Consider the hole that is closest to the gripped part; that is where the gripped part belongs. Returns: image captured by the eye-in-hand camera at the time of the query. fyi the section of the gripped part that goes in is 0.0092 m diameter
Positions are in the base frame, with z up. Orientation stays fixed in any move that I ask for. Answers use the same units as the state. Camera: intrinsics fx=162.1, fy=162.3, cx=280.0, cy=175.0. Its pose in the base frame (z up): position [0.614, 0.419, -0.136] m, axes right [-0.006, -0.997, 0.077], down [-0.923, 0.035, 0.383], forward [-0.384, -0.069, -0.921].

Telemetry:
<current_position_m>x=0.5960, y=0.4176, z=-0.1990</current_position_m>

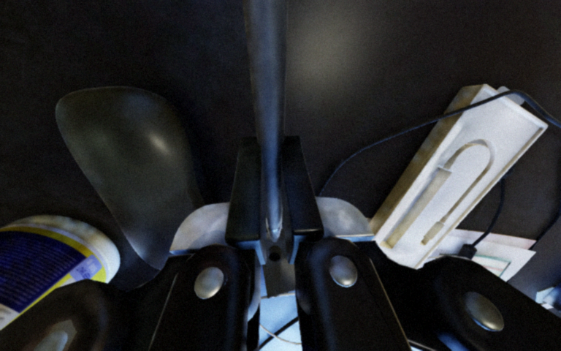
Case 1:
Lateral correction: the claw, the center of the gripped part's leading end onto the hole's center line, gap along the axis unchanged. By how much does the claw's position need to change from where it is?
x=-0.0026, y=0.0000, z=0.0040
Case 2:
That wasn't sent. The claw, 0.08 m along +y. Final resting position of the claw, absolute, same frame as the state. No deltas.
x=0.5960, y=0.4976, z=-0.1990
